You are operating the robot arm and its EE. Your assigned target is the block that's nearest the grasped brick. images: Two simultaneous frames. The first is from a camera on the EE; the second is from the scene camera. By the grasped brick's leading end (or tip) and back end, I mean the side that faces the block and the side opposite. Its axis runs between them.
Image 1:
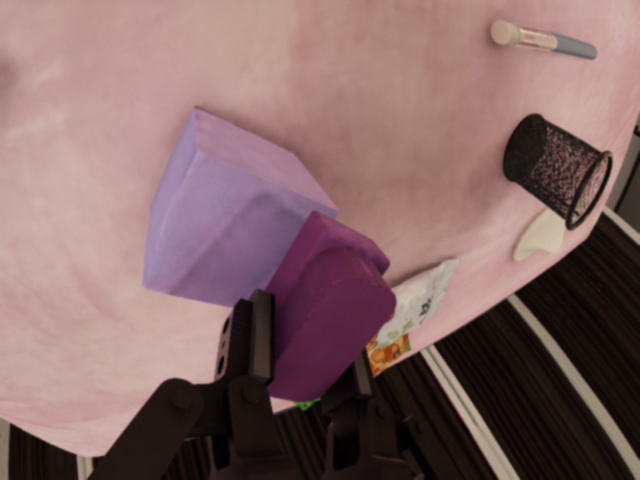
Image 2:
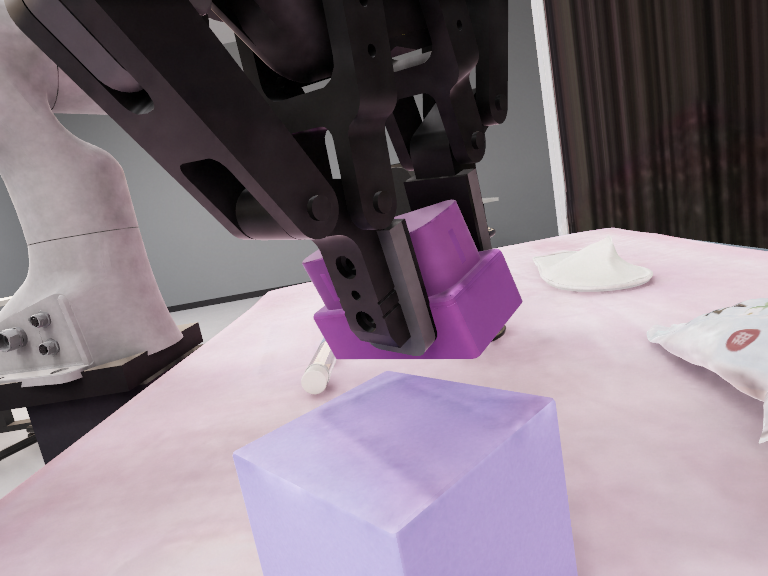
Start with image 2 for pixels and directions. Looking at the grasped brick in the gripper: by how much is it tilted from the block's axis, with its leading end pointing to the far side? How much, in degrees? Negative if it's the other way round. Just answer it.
7
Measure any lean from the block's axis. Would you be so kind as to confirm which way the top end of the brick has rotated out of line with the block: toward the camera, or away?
Toward
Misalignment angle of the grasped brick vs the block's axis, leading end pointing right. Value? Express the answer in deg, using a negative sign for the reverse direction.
16
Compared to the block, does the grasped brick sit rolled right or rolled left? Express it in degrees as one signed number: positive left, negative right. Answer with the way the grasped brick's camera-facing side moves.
-1
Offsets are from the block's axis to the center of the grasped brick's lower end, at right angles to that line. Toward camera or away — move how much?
20.8 mm toward the camera.
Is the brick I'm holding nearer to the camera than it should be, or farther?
It's farther than it should be.
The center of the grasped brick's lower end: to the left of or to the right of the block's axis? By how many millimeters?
right, 14.5 mm
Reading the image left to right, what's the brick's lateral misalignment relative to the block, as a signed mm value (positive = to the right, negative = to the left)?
+14.5 mm
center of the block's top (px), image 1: (237, 252)
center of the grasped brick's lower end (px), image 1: (305, 288)
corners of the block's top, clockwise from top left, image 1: (196, 149), (342, 211), (267, 314), (140, 291)
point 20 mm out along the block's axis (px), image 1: (247, 285)
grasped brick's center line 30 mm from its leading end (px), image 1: (320, 337)
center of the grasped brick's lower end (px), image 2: (421, 332)
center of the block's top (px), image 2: (390, 424)
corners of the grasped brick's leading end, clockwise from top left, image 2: (334, 359), (384, 314), (525, 300), (477, 359)
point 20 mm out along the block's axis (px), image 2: (378, 360)
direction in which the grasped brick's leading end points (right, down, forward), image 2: [0.44, 0.86, 0.27]
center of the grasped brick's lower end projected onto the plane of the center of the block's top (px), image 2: (431, 388)
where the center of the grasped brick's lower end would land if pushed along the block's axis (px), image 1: (290, 257)
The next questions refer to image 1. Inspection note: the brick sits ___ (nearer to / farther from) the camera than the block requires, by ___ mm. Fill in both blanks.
Farther from, 14.1 mm
